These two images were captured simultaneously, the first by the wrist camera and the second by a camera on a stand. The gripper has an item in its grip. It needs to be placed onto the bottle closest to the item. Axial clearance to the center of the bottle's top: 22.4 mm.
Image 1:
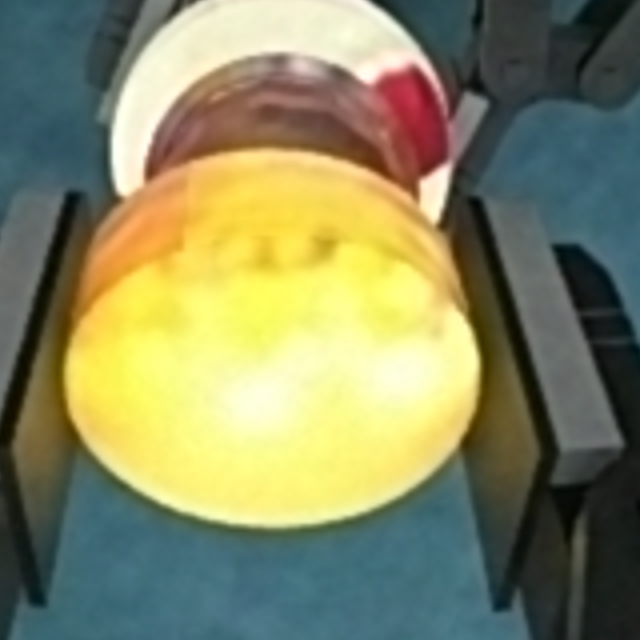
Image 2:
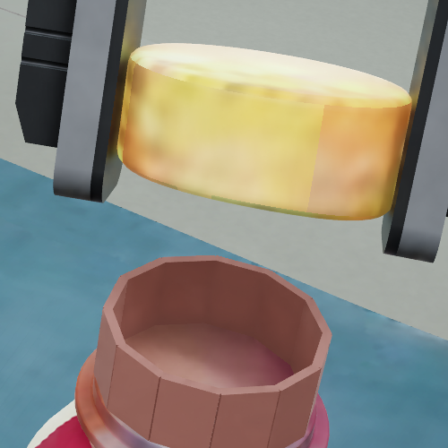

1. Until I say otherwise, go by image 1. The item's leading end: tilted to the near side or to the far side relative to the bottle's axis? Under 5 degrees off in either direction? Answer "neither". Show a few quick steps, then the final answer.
If it were straight, the item would be seen about 20° from end-on
It's seen about 38° from end-on
Its rear end leans 38 - 20 = 18° to the far side, so its leading end points to the near side
So: near side
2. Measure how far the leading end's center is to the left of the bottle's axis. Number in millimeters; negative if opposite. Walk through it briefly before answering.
Leading end at (267, 299), bottle at (282, 223)
Gap along the axis ≈ 22.4 mm
Pushed straight on, it lands at (268, 238)
Its miss has a component of 14.0 px left
Scale that way ≈ 8.11 px/mm
Offset = 14.0 / 8.11 = 1.7 mm
So: 1.7
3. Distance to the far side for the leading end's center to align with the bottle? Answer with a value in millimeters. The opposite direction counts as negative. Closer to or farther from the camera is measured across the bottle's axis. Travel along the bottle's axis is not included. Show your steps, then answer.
Image 1: leading end at (267, 299), bottle at (282, 223)
Image 2: leading end at (255, 185), bottle at (218, 320)
Let g be the gap along the axis, d the offset away from image 1's camera, and s the offset to the right in image 1
s ≈ -1.7 mm
In image 1 it looks 7.9 mm out along the axis: 0.27 g + 0.96 d + 0.02 s = 7.9
In image 2 it looks 19.2 mm out along the axis: 0.81 g + 0.59 d = 19.2
Solving: g = 22.2 mm, d = 2.0 mm
So: -2.0
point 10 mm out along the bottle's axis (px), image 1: (282, 247)
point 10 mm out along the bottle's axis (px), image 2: (228, 264)
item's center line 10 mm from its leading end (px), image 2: (267, 114)
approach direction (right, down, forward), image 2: [-0.11, 0.80, 0.58]
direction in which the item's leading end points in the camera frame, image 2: [-0.14, 0.94, 0.30]
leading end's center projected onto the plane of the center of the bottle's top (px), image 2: (231, 314)
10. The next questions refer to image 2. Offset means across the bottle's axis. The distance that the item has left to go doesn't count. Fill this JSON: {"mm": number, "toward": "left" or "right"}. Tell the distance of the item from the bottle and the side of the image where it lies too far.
{"mm": 1.7, "toward": "right"}
